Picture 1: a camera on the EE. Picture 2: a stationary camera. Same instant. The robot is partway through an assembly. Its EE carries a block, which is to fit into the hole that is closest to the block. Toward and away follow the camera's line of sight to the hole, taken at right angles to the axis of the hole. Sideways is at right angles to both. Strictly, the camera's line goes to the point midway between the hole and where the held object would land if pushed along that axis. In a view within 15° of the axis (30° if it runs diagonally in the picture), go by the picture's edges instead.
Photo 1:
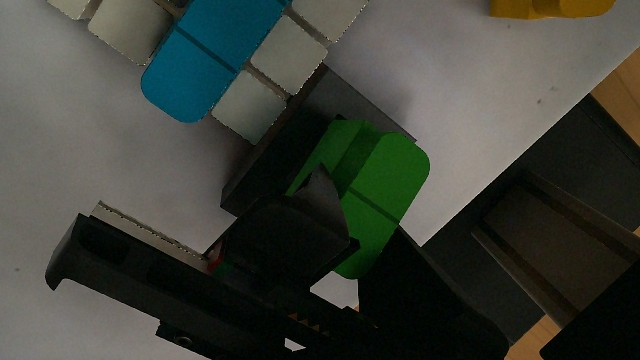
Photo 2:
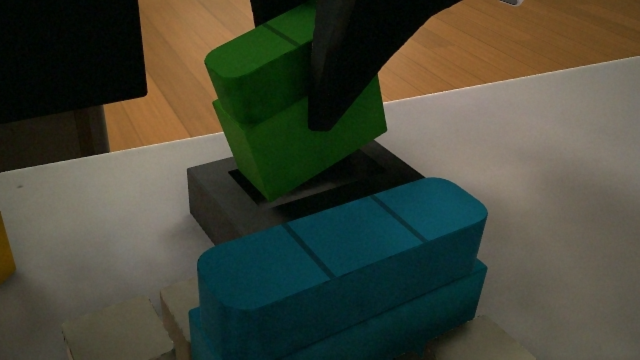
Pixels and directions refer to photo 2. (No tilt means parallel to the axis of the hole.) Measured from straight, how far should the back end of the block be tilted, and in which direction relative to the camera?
10°, away from the camera

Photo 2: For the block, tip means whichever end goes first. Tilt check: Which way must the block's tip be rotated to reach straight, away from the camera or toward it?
The tip must be rotated 10° toward the camera.

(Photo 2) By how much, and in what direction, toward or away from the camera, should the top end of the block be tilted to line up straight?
10° away from the camera

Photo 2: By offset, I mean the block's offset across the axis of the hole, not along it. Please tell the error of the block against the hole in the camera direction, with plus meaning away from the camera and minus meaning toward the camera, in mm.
-2.0 mm

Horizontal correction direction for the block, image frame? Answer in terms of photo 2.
left

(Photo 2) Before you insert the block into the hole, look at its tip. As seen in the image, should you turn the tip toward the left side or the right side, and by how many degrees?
The left side, 15 degrees

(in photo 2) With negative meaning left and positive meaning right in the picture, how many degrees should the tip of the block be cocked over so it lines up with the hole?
-15°
